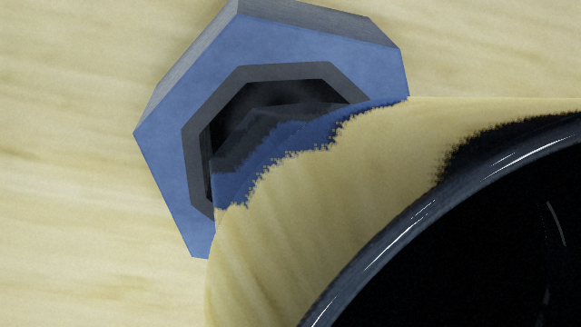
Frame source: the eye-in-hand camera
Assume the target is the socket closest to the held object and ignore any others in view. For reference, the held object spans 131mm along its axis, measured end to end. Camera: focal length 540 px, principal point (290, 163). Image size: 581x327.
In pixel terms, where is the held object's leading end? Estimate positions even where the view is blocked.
(290, 182)
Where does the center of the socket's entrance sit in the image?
(287, 162)
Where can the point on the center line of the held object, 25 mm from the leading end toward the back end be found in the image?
(311, 204)
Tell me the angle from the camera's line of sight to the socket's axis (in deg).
26.4
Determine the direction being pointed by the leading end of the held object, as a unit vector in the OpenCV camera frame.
[-0.24, -0.20, 0.95]
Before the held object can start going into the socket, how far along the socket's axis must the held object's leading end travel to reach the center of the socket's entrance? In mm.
14 mm
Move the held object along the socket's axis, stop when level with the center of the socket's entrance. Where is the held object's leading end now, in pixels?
(287, 163)
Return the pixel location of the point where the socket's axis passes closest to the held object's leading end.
(290, 181)
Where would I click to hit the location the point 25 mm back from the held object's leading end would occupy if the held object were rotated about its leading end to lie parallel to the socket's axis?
(296, 225)
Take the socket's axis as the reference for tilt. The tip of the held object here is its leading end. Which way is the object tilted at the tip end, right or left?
Left
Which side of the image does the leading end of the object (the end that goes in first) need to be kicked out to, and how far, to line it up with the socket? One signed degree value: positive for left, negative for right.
-11.7°
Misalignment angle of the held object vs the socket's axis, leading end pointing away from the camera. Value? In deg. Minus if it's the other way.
12.8
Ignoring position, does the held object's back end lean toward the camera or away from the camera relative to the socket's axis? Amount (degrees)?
12.8° toward
